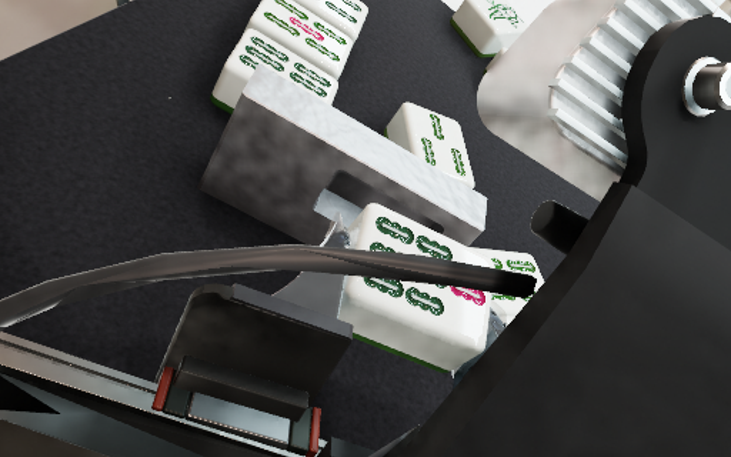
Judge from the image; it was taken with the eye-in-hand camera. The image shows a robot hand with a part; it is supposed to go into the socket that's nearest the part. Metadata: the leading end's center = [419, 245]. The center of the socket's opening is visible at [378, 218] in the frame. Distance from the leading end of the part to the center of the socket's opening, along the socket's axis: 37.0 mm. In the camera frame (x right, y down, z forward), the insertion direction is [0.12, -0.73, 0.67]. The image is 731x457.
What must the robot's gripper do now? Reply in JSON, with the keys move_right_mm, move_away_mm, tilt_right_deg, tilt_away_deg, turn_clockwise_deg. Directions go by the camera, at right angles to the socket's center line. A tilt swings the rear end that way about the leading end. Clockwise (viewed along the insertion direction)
{"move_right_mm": -15.3, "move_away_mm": 25.9, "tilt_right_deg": 0, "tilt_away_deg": -11, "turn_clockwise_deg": 0}

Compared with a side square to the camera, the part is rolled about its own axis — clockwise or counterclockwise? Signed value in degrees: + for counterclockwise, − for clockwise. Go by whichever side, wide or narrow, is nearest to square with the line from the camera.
-23

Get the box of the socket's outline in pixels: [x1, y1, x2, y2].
[310, 167, 446, 264]

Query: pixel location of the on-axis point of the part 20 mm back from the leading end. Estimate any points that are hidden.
[408, 300]

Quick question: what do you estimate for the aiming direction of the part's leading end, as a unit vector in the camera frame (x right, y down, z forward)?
[0.15, -0.84, 0.52]

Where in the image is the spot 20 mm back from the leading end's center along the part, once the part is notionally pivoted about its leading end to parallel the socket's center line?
[410, 292]

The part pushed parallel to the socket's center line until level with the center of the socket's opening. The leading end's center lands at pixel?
[432, 172]

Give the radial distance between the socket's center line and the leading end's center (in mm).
30.1 mm
